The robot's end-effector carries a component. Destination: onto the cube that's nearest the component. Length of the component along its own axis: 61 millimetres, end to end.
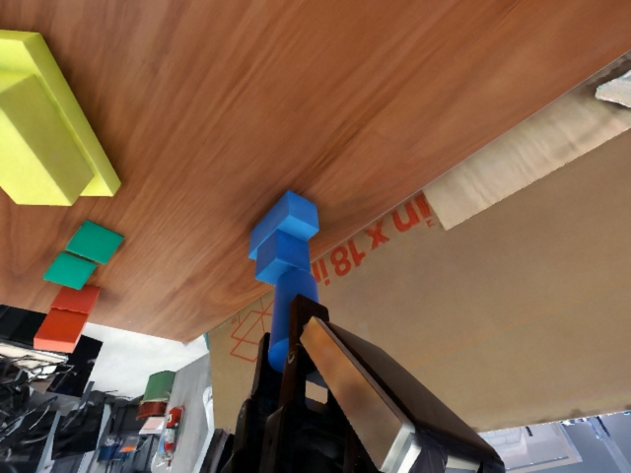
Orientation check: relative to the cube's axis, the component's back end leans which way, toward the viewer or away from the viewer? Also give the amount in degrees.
22° toward
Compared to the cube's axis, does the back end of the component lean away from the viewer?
no
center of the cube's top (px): (282, 276)
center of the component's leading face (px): (296, 286)
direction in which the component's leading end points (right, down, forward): [-0.06, -0.45, 0.89]
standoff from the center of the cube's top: 8 mm
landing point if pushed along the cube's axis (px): (296, 276)
